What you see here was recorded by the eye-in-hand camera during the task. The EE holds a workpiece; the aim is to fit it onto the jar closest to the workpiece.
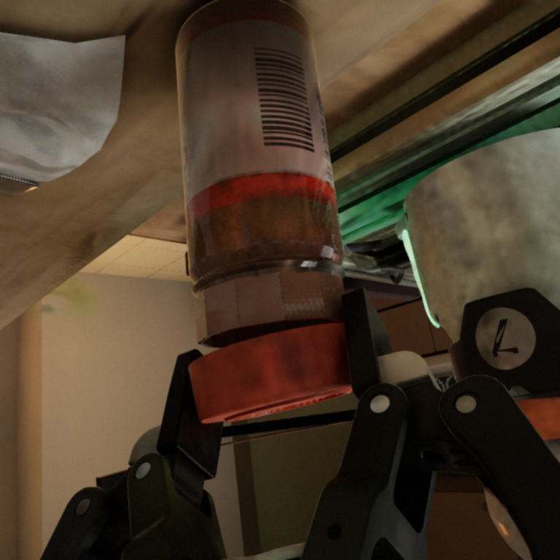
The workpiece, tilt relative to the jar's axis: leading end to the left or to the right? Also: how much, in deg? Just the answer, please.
6 degrees left
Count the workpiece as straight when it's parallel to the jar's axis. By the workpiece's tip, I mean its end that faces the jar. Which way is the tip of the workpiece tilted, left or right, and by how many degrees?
Left, 6 degrees
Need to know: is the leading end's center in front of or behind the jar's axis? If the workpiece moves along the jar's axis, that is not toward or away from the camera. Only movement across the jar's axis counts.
in front
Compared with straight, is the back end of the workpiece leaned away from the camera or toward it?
Toward the camera
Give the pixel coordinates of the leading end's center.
(276, 348)
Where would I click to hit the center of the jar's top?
(275, 335)
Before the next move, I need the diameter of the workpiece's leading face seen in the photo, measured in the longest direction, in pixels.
180
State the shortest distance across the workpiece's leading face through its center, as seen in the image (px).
28
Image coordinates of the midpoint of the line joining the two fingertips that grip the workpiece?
(281, 333)
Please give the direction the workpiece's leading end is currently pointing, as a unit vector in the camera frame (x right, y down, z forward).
[-0.23, -0.93, 0.28]
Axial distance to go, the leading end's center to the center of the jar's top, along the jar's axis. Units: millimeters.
5.0 mm
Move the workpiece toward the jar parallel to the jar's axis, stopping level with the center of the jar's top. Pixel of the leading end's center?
(274, 333)
